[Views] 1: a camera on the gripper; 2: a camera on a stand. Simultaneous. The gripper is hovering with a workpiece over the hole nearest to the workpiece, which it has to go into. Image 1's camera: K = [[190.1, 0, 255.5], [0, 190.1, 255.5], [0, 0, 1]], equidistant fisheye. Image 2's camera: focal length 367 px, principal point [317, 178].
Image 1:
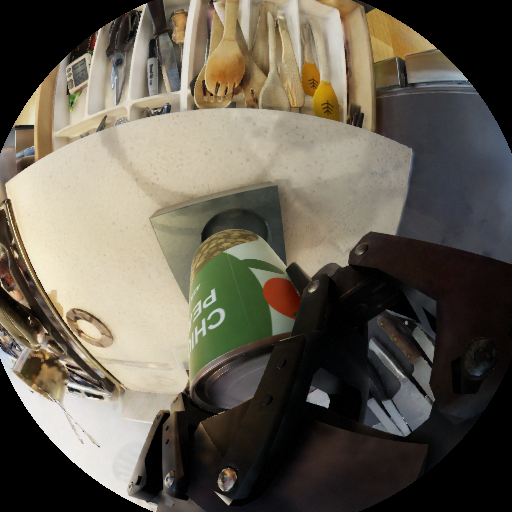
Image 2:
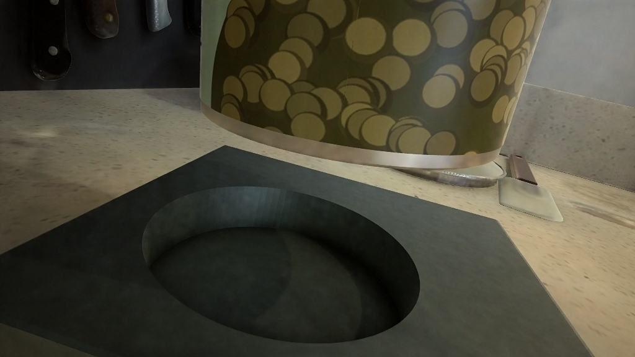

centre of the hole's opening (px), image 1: [236, 243]
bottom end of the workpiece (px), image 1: [233, 268]
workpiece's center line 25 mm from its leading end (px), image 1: [238, 284]
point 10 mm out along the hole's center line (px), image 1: [237, 248]
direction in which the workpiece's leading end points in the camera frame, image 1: [-0.26, -0.43, 0.86]
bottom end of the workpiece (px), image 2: [348, 119]
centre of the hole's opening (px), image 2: [288, 240]
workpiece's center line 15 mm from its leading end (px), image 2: [357, 60]
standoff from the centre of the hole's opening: 36.6 mm
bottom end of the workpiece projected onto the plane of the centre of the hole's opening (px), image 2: [317, 239]
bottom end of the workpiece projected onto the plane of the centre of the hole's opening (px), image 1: [230, 249]
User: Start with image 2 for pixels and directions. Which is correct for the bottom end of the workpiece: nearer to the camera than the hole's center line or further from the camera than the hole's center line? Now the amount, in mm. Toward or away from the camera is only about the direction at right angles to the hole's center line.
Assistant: further, 4.6 mm
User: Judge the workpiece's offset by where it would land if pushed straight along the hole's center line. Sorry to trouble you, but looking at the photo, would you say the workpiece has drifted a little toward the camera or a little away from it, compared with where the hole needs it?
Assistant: away
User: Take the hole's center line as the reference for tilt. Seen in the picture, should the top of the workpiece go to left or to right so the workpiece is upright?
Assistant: right
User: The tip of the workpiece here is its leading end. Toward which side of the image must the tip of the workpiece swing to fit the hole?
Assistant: Left
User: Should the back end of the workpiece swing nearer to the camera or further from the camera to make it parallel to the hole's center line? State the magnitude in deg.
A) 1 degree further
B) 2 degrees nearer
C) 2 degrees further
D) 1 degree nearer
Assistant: C
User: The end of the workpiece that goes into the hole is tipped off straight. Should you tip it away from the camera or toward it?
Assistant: toward
